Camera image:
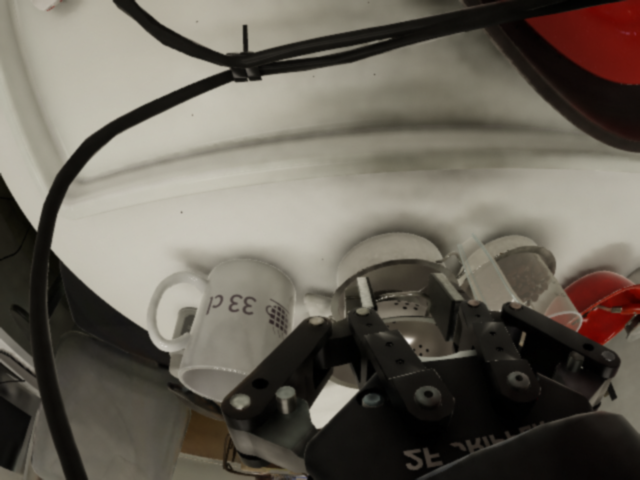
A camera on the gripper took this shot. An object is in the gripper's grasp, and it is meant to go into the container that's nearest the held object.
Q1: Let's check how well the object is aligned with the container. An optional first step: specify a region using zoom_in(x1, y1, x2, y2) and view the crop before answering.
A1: zoom_in(230, 180, 480, 430)
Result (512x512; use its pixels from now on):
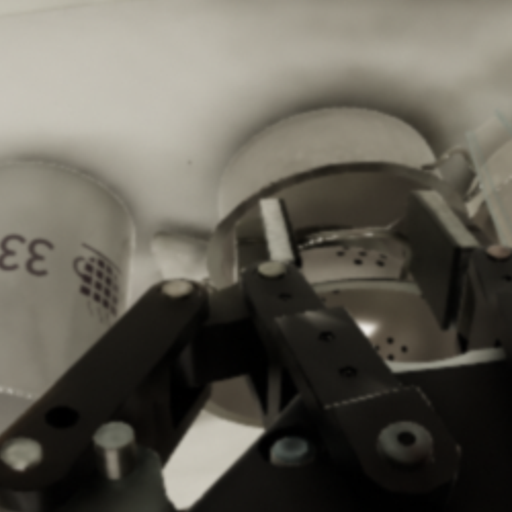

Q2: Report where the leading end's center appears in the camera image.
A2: (315, 274)

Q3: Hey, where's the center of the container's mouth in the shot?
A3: (340, 257)

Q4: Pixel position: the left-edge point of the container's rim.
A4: (221, 276)

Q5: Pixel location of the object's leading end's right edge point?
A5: (390, 260)

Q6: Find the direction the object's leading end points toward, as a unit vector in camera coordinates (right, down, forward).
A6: [0.02, -0.63, 0.78]

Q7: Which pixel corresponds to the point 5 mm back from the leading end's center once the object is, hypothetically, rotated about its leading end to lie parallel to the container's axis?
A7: (317, 286)

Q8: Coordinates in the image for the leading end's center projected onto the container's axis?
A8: (342, 269)

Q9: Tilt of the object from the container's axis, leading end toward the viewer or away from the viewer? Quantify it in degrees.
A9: 3° away

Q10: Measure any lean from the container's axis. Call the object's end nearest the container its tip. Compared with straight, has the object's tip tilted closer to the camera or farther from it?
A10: Farther from the camera.

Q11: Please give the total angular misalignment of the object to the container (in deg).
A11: 3
